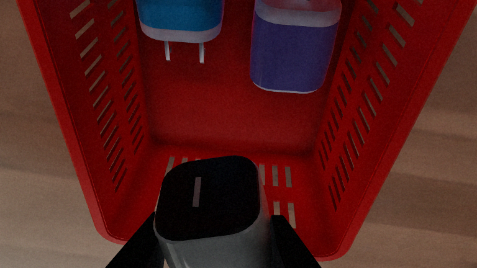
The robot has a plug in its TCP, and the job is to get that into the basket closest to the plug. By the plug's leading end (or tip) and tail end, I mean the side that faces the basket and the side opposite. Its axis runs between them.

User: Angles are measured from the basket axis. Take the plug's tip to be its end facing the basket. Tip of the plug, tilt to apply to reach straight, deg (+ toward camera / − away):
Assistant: 8°

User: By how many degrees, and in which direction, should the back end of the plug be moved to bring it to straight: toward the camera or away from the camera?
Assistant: 8°, away from the camera

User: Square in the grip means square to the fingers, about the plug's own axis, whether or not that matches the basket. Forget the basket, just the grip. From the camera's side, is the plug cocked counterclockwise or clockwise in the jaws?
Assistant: counterclockwise

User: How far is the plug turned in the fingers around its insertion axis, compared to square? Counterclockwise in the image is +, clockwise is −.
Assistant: 13°

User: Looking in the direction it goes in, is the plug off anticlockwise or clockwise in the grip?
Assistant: anticlockwise

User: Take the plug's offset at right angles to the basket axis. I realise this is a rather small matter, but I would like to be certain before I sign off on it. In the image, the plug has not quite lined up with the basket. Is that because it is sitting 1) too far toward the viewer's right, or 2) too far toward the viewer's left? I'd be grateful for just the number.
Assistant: 2

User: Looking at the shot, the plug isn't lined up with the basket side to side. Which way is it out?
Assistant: Left

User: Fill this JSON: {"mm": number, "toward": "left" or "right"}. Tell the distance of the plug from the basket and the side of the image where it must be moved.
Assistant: {"mm": 1, "toward": "right"}

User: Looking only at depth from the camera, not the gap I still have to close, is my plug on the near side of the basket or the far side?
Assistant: It's on the far side.

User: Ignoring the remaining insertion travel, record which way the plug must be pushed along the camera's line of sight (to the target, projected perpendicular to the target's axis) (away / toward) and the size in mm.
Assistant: Toward, 9 mm

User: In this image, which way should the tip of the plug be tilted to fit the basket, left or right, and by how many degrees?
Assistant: Right, 3 degrees
